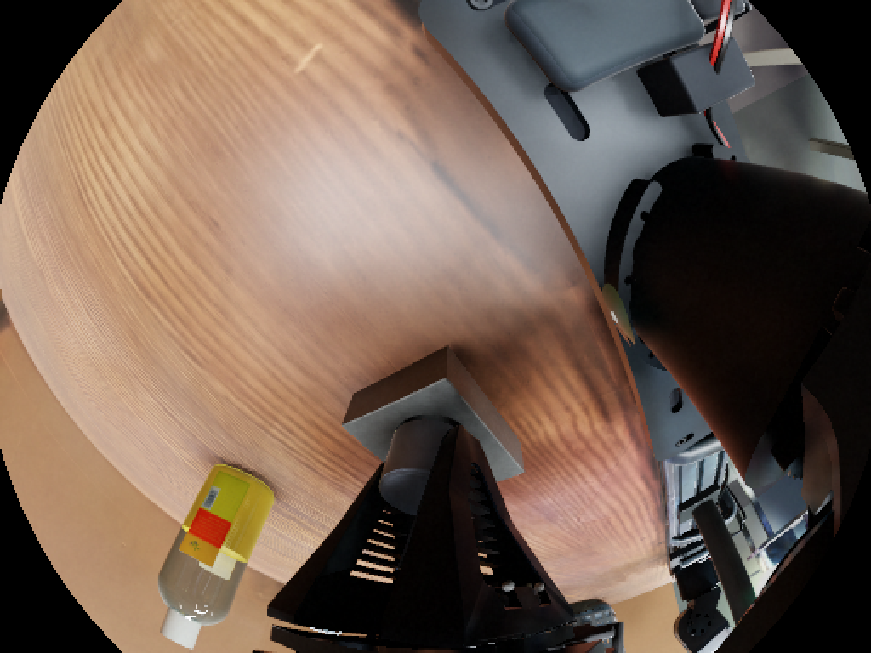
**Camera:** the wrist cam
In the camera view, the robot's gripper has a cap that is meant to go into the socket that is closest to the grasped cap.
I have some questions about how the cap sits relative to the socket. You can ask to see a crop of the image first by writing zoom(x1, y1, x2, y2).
zoom(340, 380, 520, 560)
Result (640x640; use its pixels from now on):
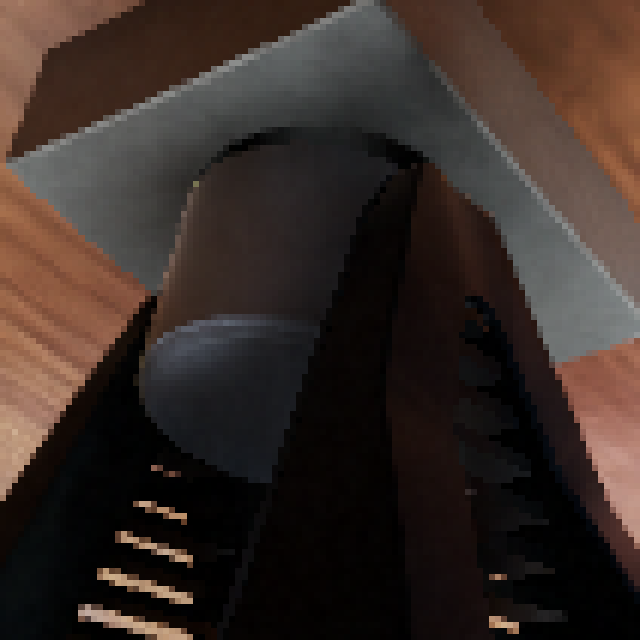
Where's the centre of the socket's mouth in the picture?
(325, 216)
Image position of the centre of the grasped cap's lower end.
(318, 240)
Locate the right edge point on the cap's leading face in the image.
(453, 257)
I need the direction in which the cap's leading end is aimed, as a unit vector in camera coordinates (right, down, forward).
[0.12, -0.42, 0.90]
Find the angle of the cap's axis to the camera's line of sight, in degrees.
48°
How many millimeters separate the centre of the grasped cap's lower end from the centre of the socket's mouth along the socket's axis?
5.7 mm
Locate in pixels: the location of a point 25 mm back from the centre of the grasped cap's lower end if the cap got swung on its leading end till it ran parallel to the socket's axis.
(301, 420)
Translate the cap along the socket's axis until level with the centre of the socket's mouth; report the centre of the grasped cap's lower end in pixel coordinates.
(321, 205)
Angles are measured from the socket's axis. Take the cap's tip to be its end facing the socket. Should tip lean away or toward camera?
toward
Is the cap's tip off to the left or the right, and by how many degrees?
The right, 4°
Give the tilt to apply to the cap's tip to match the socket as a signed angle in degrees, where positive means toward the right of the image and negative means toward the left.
-4°
